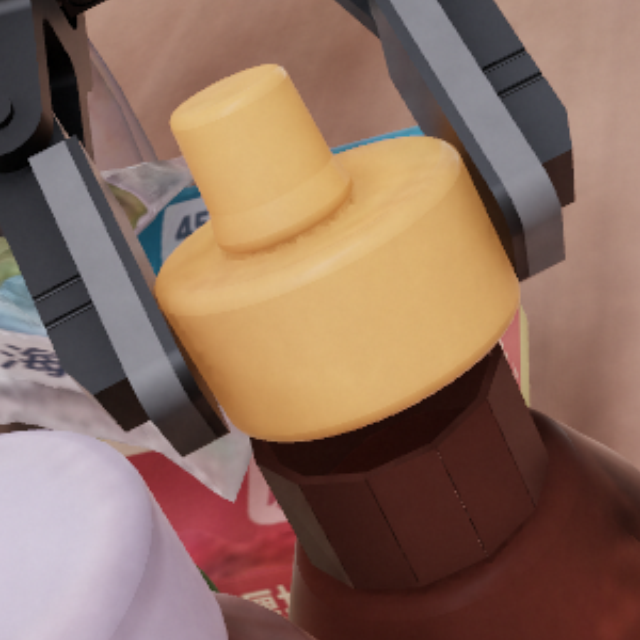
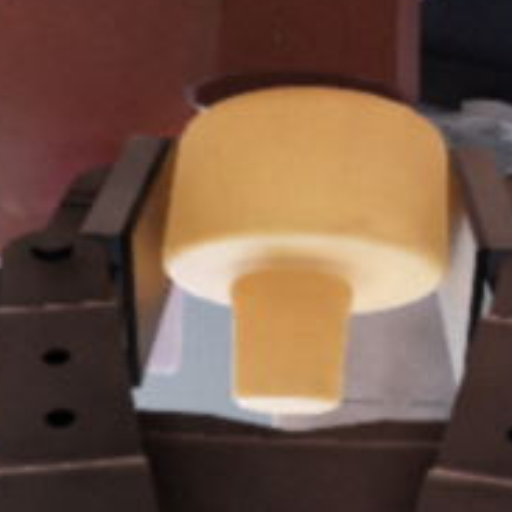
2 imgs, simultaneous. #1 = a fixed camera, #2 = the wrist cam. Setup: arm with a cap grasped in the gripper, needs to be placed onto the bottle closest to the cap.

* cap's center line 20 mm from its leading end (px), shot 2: [309, 271]
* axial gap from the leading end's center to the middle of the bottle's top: 6 mm
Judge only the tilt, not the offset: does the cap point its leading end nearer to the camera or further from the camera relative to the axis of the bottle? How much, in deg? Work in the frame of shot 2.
12 deg further
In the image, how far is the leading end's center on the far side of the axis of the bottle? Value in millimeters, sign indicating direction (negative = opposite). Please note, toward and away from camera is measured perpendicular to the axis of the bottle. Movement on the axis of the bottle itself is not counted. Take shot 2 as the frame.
3
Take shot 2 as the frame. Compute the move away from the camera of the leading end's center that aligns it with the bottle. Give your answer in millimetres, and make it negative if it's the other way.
-3
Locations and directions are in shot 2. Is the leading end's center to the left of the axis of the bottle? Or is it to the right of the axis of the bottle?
right
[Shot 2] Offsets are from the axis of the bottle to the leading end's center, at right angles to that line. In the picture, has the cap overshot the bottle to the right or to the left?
It has overshot to the right.
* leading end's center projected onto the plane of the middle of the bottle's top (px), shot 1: [392, 388]
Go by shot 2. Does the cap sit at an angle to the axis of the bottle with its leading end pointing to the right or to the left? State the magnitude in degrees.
0 deg
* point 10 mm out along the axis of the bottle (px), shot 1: [342, 327]
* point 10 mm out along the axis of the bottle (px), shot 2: [297, 168]
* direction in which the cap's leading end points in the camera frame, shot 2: [0.01, -0.89, 0.46]
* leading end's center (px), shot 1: [376, 354]
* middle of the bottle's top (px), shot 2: [300, 103]
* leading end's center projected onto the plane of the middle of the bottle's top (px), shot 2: [315, 108]
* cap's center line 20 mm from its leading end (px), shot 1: [309, 217]
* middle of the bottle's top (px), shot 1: [371, 386]
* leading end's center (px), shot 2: [313, 145]
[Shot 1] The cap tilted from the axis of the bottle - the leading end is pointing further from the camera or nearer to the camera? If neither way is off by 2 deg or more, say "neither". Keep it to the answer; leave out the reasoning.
nearer
